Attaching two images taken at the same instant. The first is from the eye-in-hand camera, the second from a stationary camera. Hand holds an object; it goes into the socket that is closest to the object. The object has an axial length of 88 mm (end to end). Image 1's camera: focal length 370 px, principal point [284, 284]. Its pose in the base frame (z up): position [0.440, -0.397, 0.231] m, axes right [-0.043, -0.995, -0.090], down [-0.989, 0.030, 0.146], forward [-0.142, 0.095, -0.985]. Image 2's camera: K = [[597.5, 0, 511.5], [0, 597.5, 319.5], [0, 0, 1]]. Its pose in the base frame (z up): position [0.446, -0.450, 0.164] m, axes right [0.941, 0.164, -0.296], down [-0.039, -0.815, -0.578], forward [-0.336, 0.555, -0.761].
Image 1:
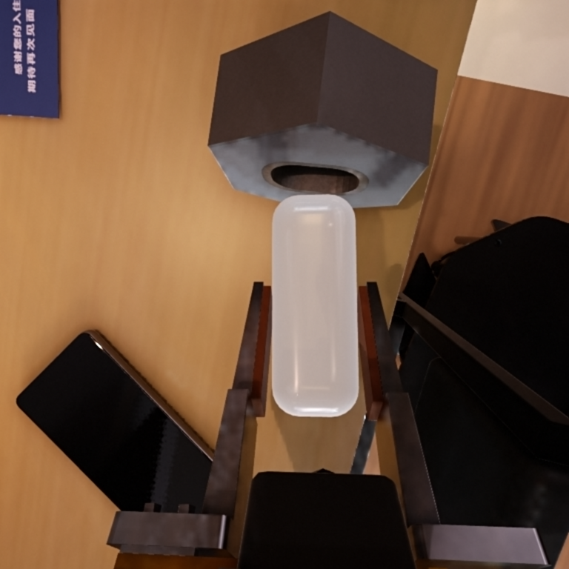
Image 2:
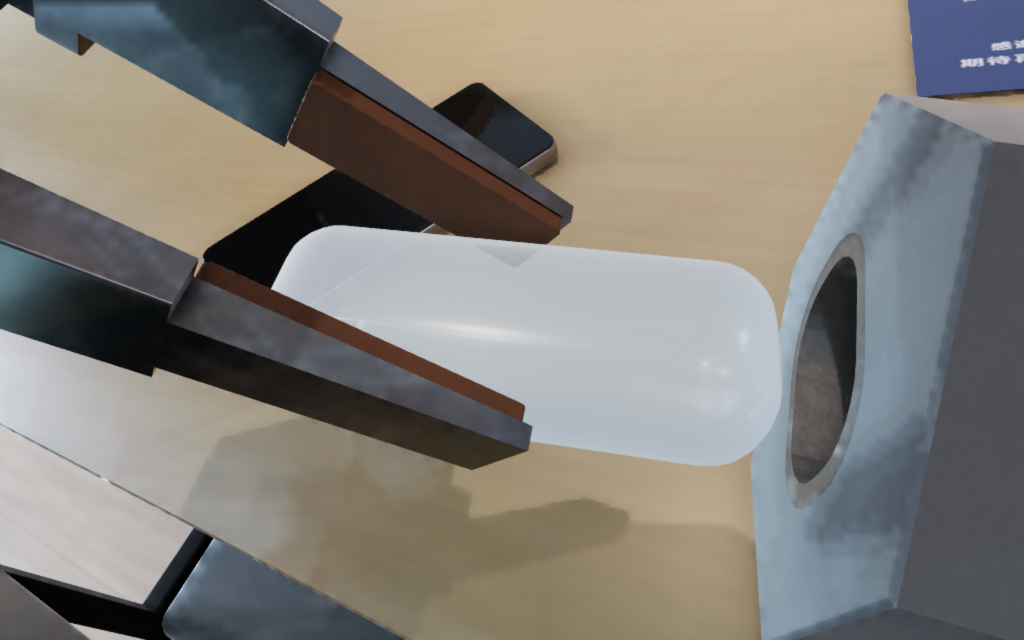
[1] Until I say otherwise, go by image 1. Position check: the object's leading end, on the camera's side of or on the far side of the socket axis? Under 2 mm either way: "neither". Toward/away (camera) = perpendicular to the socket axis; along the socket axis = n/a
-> far side
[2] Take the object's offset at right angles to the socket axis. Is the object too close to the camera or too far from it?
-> Too far
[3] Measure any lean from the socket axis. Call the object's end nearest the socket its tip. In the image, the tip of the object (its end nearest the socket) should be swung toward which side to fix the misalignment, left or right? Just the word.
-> right
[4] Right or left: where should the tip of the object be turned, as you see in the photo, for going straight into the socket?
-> right
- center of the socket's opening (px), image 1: [314, 180]
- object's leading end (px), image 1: [313, 197]
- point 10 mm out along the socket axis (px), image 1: [311, 203]
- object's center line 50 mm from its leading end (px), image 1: [314, 317]
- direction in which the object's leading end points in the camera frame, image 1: [0.00, -1.00, 0.09]
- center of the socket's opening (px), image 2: [821, 367]
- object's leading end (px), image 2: [774, 369]
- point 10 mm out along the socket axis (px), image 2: [755, 353]
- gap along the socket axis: 6.2 mm
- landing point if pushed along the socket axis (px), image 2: [814, 378]
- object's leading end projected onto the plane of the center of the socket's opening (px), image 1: [314, 183]
